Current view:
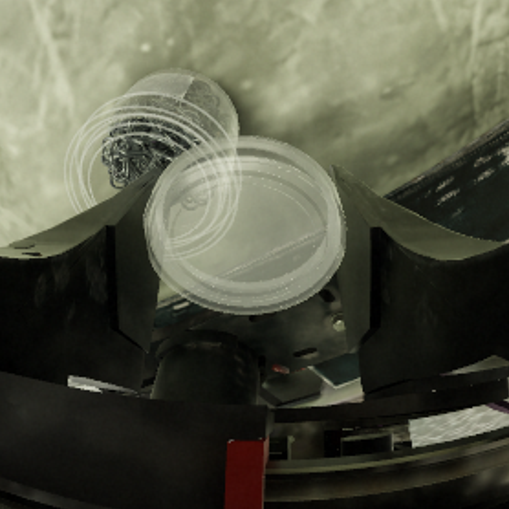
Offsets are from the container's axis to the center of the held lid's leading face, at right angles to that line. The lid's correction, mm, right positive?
-32.2 mm
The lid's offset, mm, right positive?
32.2 mm
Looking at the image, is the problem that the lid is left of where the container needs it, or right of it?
It's right of it.
